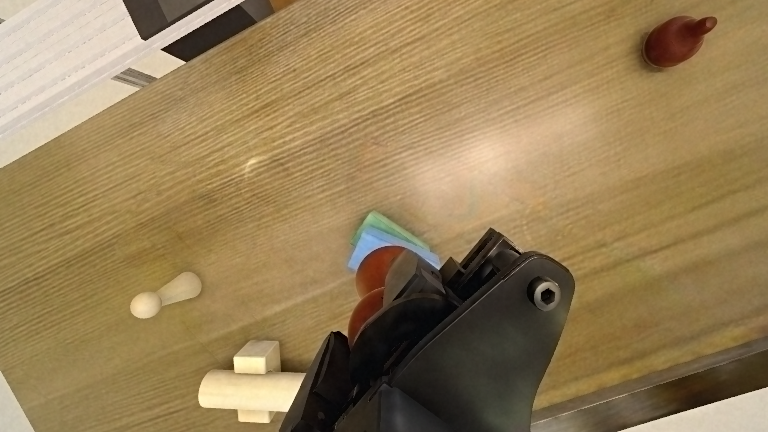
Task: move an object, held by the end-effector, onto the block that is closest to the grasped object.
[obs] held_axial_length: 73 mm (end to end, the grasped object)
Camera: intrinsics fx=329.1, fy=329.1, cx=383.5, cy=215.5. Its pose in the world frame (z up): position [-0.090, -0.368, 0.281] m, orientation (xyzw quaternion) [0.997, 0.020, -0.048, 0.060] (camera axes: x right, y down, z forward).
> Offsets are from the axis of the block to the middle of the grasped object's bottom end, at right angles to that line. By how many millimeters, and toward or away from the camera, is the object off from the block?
7.2 mm toward the camera.
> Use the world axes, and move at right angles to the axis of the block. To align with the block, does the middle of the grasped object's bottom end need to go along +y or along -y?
-y
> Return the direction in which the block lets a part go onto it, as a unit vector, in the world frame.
[0.00, 0.00, -1.00]
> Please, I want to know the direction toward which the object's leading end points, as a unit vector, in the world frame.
[-0.07, 0.00, -1.00]
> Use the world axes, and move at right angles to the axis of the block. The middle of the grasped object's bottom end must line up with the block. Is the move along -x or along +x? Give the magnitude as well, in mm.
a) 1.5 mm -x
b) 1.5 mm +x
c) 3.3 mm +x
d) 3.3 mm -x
d
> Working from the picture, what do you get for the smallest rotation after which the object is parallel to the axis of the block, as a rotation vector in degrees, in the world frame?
[0, -4, 0]
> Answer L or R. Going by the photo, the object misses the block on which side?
R
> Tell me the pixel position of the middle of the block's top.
(393, 266)
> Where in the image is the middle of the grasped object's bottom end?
(392, 281)
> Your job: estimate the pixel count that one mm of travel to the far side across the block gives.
1.4
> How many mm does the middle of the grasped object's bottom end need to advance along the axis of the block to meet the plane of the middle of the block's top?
52.9 mm
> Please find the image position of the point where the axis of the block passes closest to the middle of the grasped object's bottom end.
(386, 293)
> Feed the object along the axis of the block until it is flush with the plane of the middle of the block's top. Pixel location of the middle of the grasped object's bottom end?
(398, 257)
